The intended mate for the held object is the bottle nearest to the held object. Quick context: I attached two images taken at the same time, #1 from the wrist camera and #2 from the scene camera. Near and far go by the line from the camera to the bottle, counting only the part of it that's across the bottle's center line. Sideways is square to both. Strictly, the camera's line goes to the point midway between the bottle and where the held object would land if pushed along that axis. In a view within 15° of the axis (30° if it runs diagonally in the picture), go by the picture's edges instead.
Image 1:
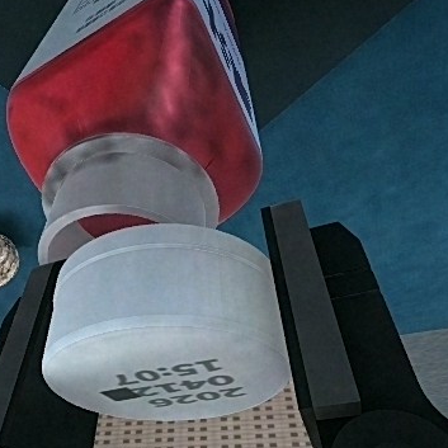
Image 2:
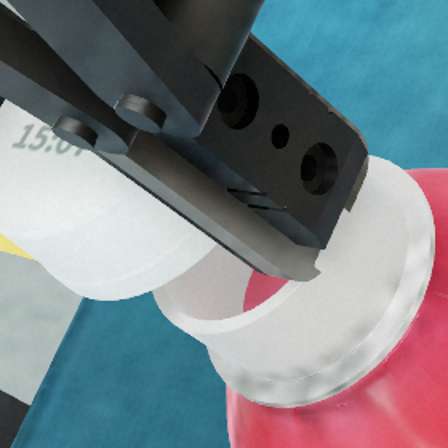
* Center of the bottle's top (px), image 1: (123, 270)
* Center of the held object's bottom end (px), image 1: (169, 297)
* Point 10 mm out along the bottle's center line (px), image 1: (117, 310)
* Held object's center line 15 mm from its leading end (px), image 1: (169, 375)
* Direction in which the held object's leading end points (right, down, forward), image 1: [-0.02, -0.80, 0.60]
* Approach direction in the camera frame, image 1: [0.01, -0.76, 0.65]
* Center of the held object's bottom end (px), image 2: (161, 175)
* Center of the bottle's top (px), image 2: (241, 220)
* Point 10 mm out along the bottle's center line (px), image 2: (195, 186)
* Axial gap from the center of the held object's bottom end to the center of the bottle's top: 8 mm
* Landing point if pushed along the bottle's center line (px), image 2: (198, 203)
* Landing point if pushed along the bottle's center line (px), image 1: (171, 264)

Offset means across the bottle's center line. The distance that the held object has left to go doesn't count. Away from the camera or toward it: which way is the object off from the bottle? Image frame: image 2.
away

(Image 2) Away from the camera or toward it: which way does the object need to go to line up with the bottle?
toward

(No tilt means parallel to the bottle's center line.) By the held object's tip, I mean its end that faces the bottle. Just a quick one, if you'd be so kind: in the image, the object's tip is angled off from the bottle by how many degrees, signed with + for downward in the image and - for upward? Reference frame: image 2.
+4°

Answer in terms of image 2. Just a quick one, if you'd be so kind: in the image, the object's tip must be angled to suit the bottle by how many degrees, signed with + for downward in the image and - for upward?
-4°

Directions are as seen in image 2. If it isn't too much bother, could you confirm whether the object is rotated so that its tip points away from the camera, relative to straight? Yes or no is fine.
No

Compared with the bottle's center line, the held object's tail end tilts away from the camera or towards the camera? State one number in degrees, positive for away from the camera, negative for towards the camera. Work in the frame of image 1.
+3

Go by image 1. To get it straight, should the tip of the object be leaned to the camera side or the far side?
Lean it 3° to the far side.
